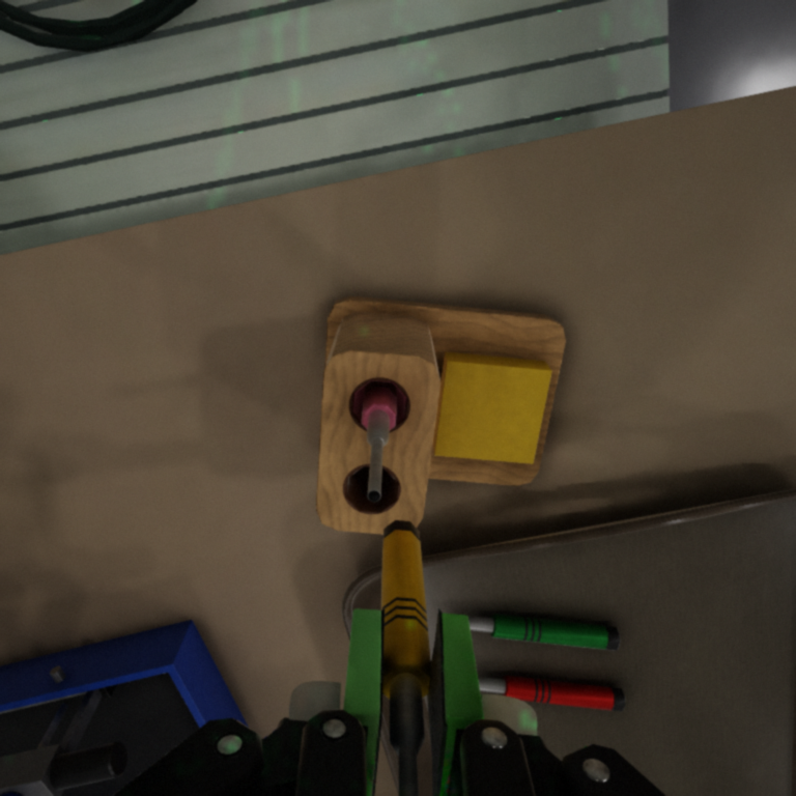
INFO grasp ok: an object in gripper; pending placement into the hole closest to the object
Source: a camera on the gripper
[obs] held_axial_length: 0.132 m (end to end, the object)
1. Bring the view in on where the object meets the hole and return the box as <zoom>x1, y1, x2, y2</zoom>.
<zoom>260, 420, 510, 670</zoom>
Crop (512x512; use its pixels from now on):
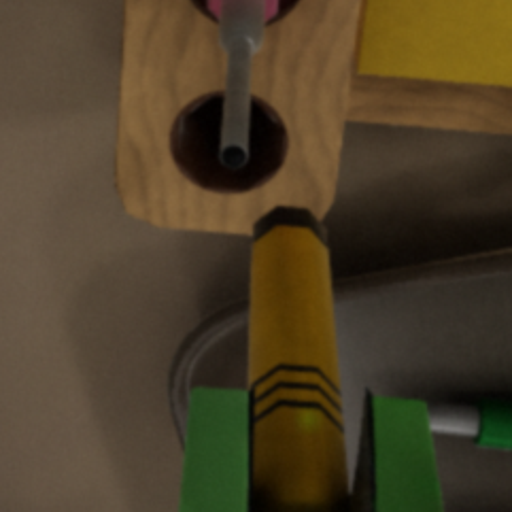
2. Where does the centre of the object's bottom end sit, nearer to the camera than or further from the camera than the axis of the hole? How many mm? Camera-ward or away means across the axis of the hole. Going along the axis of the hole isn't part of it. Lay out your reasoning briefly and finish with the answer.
Leading end at (288,236), hole at (228,143)
Gap along the axis ≈ 33.4 mm
Pushed straight in, it lands at (287,141)
Its miss has a component of 2.6 px nearer to the camera
Scale that way ≈ 4.26 px/mm
Offset = 2.6 / 4.26 = 0.6 mm
Answer: nearer, 0.6 mm
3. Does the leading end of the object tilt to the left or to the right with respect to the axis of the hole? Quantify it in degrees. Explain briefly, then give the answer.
Leading end at (288,236)
50 mm back along its center line: (294,414)
If it were straight, that would be at (291,438)
The difference has a component of 1.4 px to the right
At about 7.01 px/mm, that's 1.4 / 7.01 = 0.2 mm
Its tail end leans asin(0.2 / 50) = 0° that way
Answer: 0°
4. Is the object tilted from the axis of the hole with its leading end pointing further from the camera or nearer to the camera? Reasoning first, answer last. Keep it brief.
If it were straight, the object would be seen about 34° from end-on
It's seen about 30° from end-on
Its tail end leans 34 - 30 = 4° nearer to the camera, so its leading end points further from the camera
Answer: further
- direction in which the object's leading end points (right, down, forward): [-0.01, -0.29, 0.96]
